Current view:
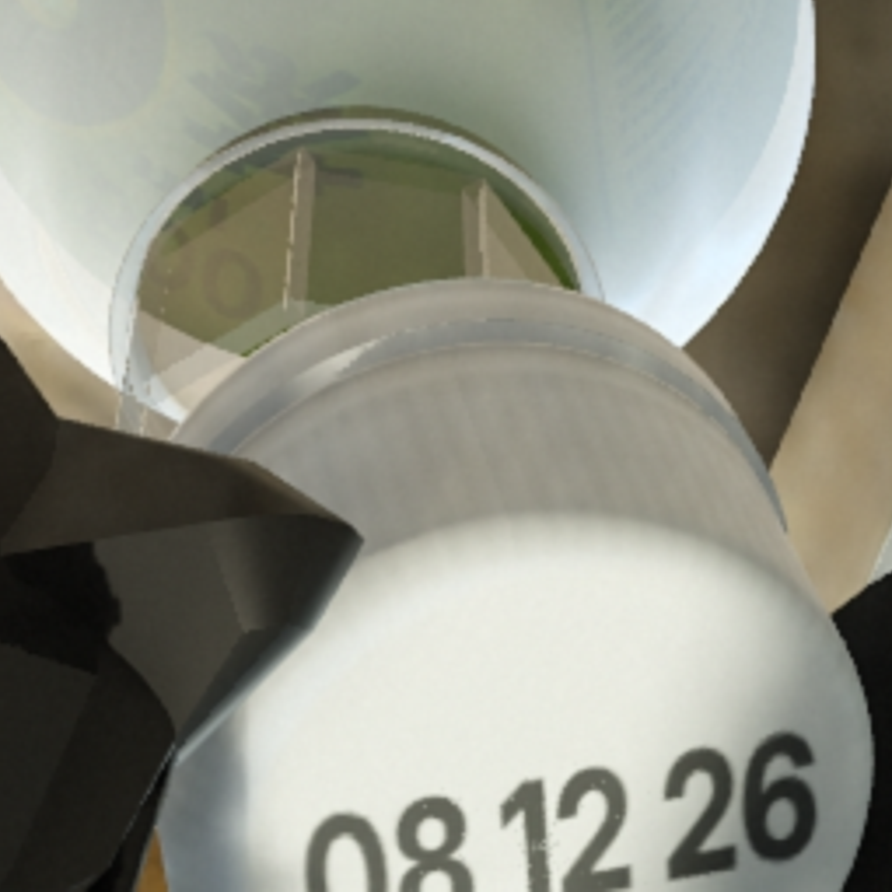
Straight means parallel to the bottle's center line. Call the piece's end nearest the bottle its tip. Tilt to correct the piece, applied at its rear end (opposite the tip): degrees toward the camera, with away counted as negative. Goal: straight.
-2.9°
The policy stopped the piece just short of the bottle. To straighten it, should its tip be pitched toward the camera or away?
Its tip should be pitched toward the camera.
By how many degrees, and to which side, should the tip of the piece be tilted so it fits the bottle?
10.3° to the right
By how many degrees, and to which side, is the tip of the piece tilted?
10.3° to the left
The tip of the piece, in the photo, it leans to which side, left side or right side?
left
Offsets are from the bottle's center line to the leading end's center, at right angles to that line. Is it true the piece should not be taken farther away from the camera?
No
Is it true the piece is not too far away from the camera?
Yes
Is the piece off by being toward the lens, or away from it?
Toward the lens, 3 mm.
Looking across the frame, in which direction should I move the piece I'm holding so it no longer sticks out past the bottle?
To the left.
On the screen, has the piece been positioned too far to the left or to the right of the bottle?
It has been positioned too far to the right.
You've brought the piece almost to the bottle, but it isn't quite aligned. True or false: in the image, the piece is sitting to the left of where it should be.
False
